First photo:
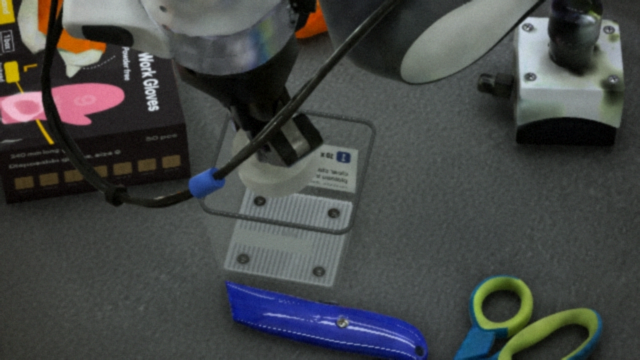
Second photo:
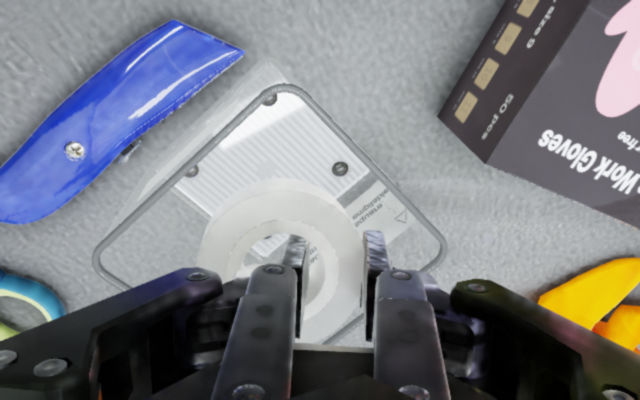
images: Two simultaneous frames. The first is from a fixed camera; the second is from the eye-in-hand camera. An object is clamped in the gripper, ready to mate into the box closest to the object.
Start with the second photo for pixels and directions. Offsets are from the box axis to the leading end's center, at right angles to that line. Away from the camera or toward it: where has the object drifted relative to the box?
Toward it
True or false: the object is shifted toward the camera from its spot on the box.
True
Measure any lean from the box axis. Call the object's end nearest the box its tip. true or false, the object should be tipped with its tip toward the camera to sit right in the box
true
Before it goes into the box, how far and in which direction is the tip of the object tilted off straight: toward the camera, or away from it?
16° away from the camera
